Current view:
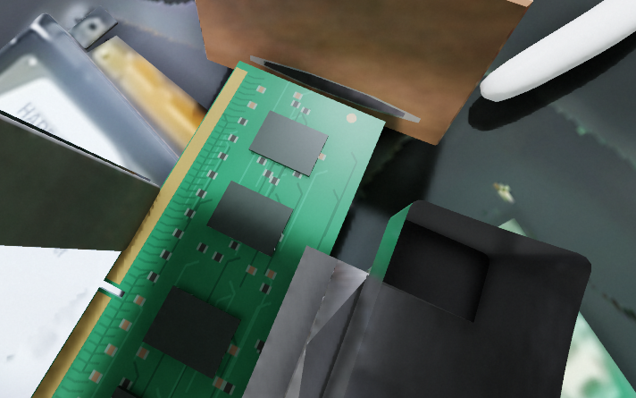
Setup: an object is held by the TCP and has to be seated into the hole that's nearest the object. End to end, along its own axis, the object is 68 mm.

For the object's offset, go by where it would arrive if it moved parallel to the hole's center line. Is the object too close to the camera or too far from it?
Too close

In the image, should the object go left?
No

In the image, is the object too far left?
Yes

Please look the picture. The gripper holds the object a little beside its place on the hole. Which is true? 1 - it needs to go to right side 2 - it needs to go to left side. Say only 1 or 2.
1

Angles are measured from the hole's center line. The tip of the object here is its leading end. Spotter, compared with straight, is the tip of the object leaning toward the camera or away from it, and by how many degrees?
Toward the camera, 12°
